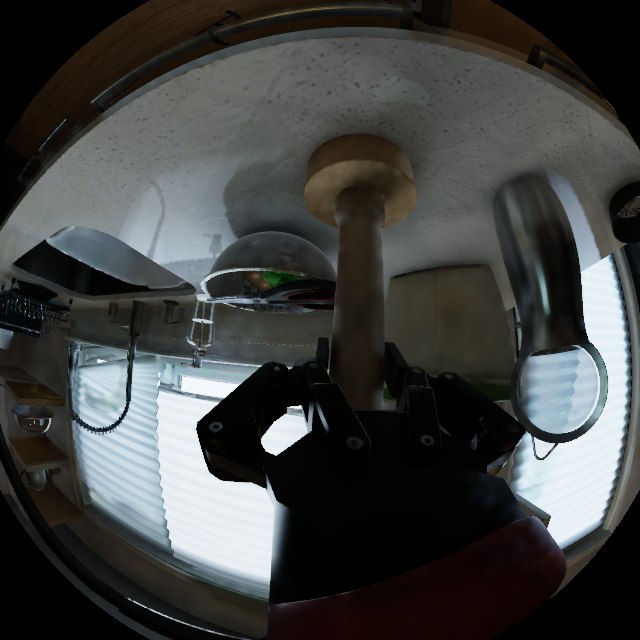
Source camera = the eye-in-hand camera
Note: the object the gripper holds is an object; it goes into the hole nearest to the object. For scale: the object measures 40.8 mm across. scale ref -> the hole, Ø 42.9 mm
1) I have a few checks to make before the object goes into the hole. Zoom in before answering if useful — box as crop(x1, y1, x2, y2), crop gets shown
crop(170, 120, 460, 410)
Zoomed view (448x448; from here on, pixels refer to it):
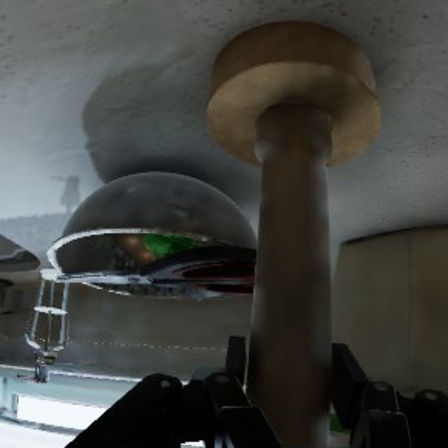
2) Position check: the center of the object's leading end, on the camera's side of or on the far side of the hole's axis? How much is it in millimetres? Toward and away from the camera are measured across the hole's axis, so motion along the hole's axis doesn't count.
2.9 mm to the camera's side
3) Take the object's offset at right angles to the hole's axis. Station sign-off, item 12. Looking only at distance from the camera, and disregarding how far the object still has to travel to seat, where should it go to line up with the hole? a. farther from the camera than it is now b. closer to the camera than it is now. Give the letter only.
a
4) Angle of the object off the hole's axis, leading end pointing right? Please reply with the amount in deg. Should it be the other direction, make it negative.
+0.8
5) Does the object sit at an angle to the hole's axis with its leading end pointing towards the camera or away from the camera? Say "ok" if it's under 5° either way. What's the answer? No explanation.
ok
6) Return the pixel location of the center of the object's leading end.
[293, 125]
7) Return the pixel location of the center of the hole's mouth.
[294, 126]
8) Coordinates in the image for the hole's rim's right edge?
[332, 126]
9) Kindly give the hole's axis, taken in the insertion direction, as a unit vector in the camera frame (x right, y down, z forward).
[0.05, -0.98, 0.21]
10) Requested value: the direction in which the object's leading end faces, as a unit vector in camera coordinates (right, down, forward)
[0.07, -0.97, 0.22]
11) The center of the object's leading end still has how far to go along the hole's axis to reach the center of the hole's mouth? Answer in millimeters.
2.0 mm
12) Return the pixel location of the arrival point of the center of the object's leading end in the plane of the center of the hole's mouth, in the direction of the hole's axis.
[293, 122]
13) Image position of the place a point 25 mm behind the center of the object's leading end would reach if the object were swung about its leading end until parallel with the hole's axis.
[294, 162]
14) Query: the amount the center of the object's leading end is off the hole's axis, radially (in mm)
2.9
